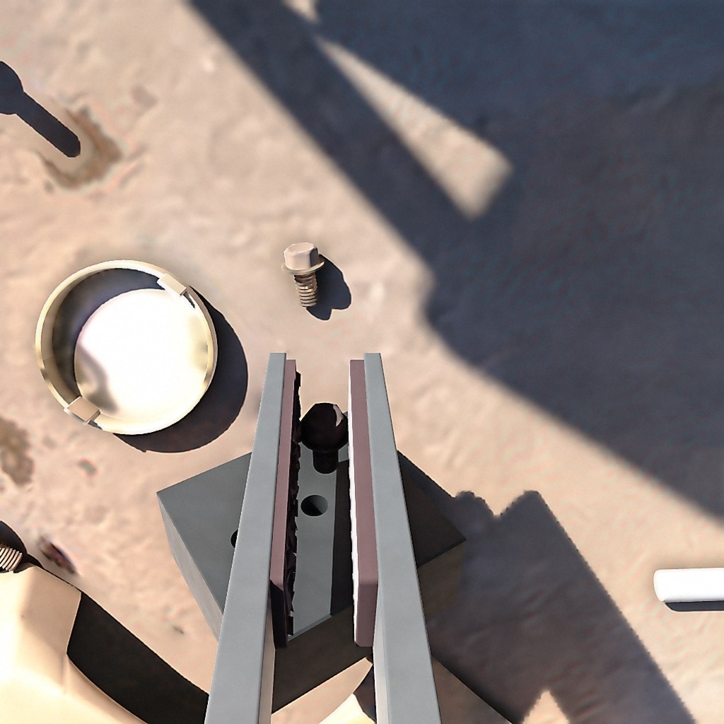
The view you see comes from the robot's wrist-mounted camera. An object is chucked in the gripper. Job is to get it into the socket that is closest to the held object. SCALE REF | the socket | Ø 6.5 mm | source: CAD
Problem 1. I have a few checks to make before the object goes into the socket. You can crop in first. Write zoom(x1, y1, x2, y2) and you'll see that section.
zoom(260, 390, 430, 560)
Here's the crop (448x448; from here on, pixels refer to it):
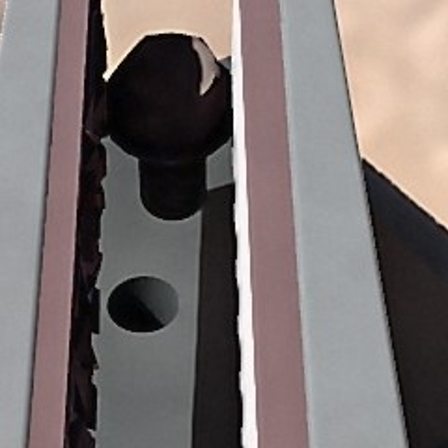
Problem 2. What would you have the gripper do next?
Tilt the object's rear end 10° away from the viewer, pivoting on its leading end. Move the object 3 mm to the left and 3 mm toward the viewer. Then slide it straight in.
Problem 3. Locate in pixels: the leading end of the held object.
(173, 196)
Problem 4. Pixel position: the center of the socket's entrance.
(143, 304)
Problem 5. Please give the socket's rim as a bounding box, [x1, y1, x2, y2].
[107, 276, 180, 332]
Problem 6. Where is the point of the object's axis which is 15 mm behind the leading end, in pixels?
(170, 93)
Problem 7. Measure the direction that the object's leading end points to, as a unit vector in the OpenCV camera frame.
[-0.02, 0.67, 0.74]
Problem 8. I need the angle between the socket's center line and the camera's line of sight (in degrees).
40°
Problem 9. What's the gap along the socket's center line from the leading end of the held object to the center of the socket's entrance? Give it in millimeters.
10 mm
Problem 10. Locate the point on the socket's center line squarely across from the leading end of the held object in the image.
(140, 225)
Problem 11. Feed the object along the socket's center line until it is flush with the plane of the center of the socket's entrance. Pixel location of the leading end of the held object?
(175, 275)
